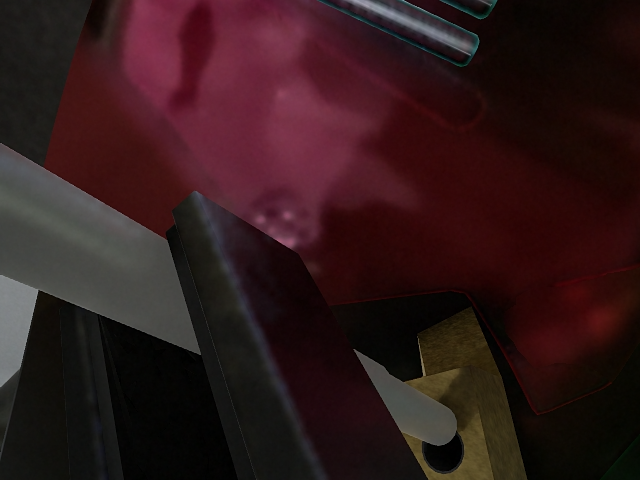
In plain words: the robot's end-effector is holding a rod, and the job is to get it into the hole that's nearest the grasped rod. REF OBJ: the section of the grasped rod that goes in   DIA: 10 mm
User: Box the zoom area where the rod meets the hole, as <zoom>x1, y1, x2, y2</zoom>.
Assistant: <zoom>340, 310, 510, 480</zoom>
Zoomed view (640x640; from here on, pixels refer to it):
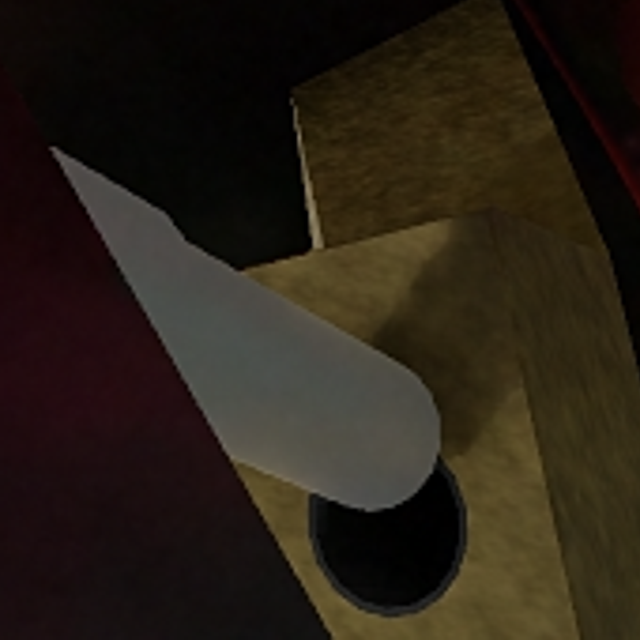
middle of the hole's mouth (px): [385, 521]
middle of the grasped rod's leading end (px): [374, 434]
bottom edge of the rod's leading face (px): [364, 512]
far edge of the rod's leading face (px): [307, 422]
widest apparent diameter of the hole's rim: 170 px
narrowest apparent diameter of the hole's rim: 144 px
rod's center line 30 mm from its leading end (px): [163, 330]
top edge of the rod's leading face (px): [385, 359]
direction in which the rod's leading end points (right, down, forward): [0.56, 0.45, 0.69]
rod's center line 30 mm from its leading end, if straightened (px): [126, 379]
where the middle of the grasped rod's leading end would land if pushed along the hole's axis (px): [383, 436]
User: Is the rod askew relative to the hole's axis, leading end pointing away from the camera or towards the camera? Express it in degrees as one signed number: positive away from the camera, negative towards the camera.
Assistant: +4
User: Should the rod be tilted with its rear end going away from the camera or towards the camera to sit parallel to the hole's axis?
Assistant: away
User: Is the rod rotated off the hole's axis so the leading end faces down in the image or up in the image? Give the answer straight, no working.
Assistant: down
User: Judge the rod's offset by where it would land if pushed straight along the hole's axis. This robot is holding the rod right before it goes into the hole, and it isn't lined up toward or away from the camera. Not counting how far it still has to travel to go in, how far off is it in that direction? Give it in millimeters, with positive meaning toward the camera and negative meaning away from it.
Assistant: -1 mm
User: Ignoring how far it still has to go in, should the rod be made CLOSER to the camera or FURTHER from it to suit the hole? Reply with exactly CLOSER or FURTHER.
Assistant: CLOSER
